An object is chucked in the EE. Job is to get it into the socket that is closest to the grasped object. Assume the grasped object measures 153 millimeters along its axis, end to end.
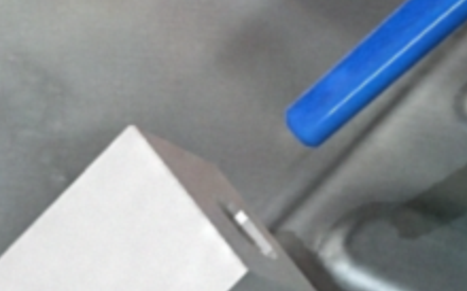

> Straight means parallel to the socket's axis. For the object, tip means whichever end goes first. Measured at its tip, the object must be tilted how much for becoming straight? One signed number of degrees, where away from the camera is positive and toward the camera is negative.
+5.8°
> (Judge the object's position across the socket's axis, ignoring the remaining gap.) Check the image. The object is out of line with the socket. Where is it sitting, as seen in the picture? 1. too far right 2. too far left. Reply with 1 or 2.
2
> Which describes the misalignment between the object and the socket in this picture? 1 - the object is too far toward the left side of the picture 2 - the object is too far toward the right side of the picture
1
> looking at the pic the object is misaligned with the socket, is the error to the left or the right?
to the left
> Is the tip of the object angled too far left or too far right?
Too far left
